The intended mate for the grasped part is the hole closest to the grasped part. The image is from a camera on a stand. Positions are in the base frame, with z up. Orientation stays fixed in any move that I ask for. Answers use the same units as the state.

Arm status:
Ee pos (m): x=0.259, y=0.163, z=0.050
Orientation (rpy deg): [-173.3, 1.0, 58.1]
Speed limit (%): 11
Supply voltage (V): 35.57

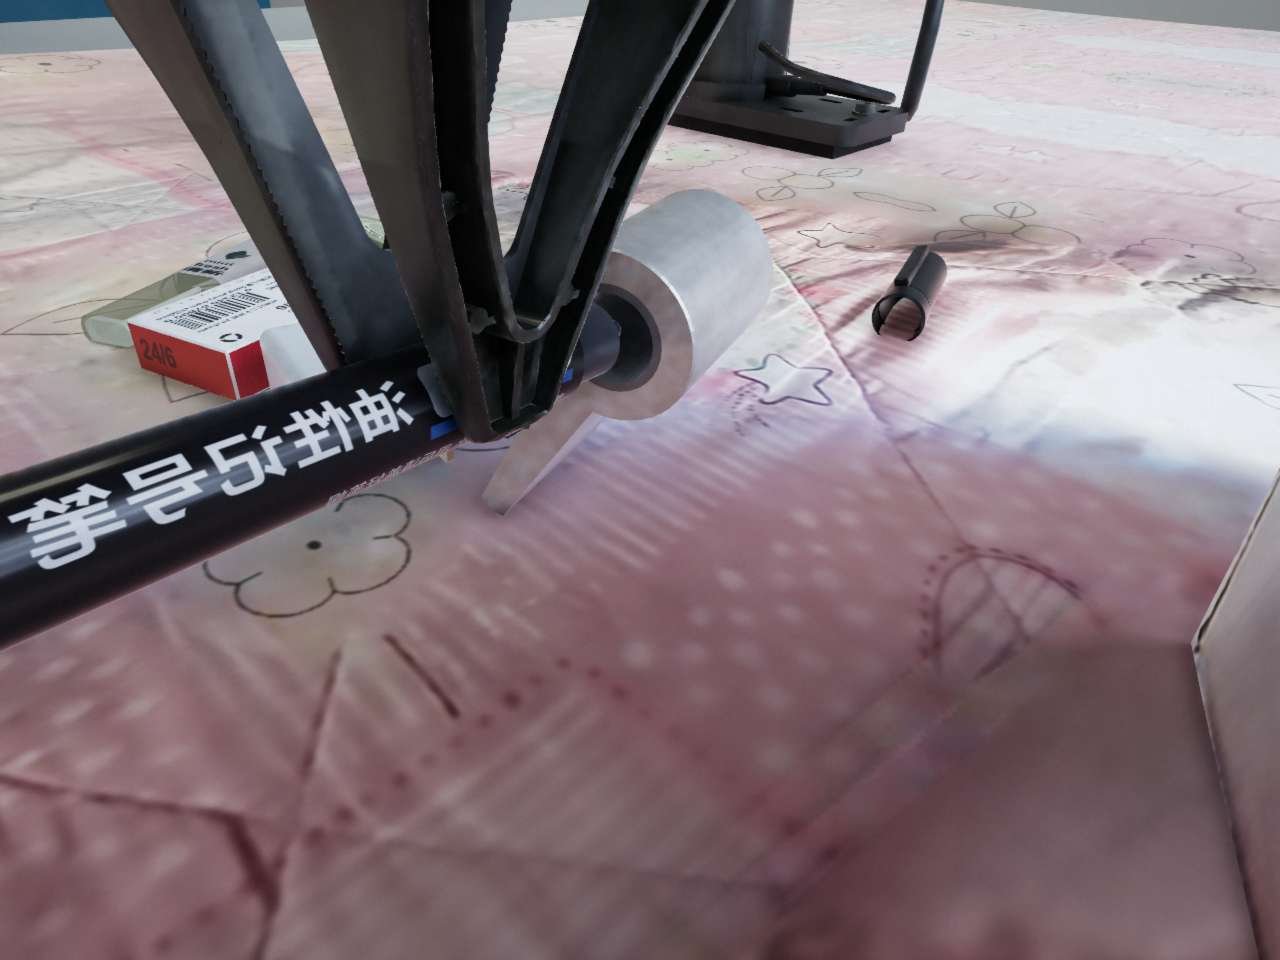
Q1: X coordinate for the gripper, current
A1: 0.259
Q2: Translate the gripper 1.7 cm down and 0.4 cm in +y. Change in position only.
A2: x=0.000, y=0.004, z=-0.017
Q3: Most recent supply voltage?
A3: 35.57 V
